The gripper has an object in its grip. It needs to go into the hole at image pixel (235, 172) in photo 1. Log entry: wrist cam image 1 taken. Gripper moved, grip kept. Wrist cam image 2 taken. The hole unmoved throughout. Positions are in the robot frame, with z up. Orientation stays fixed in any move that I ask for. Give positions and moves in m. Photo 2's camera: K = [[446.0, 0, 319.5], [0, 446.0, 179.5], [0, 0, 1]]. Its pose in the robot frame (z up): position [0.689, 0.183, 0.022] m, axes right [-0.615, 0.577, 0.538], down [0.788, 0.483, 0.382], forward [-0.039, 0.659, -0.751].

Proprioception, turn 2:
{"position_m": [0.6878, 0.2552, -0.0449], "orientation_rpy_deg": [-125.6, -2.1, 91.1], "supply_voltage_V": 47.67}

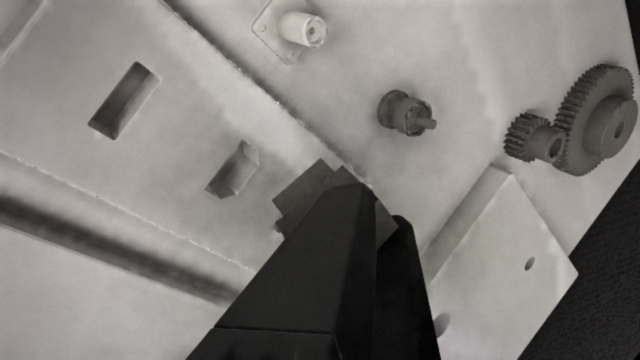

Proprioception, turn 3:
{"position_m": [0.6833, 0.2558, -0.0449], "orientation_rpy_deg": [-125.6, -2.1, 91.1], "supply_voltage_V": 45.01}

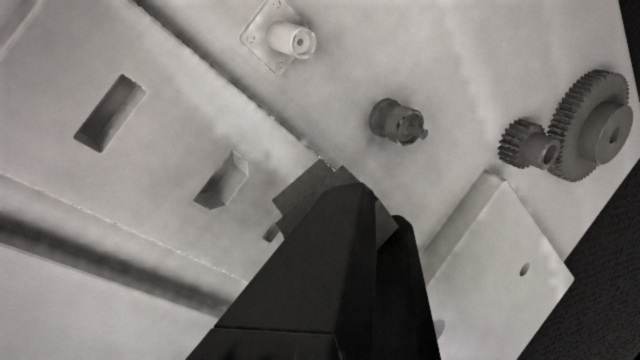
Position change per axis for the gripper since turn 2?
[-0.0045, 0.0006, 0.0000]
